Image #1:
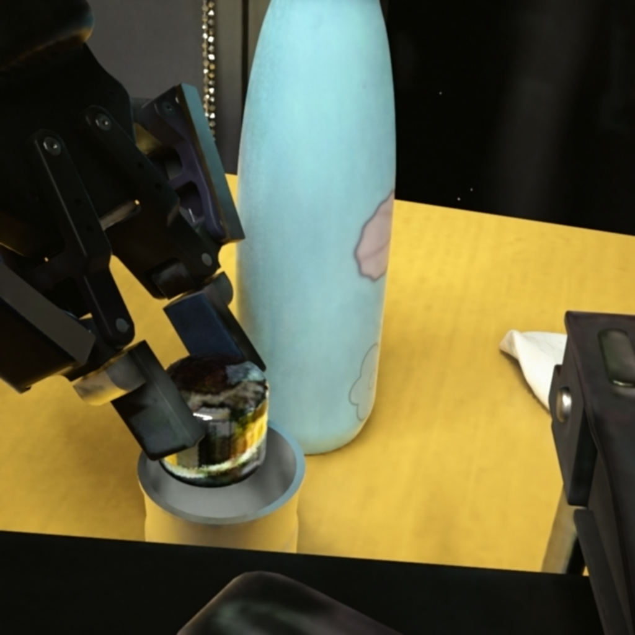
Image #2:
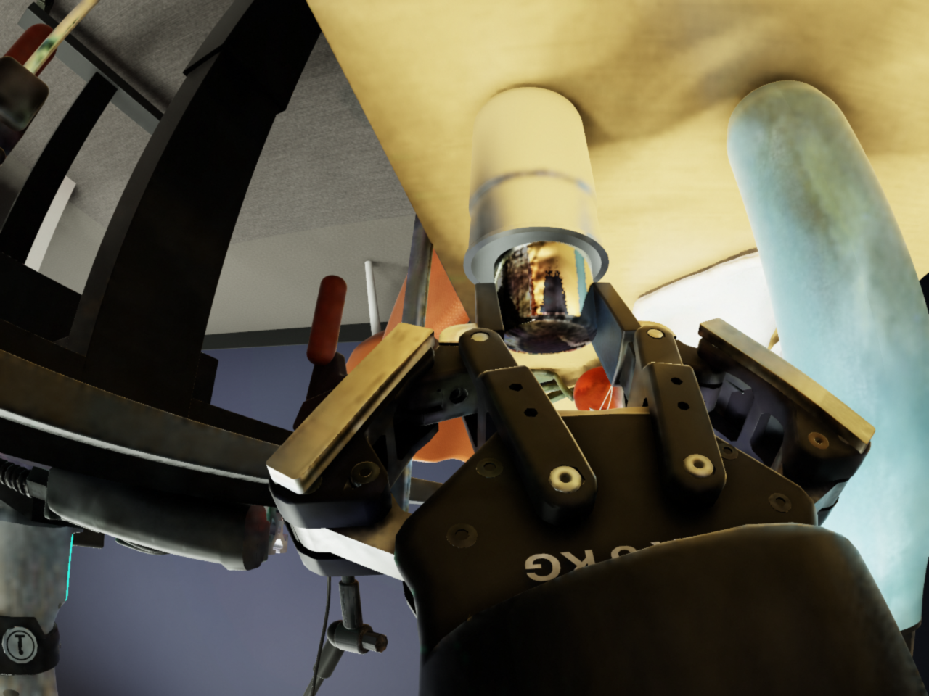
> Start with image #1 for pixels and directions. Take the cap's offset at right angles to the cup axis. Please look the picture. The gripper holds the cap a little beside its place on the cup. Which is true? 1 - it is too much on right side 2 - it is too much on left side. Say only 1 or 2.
2
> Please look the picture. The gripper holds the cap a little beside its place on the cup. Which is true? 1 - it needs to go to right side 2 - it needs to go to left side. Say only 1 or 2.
1
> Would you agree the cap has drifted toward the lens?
No
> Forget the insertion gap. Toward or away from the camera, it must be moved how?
Toward the camera
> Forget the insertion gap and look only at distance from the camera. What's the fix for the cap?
Move it toward the camera.
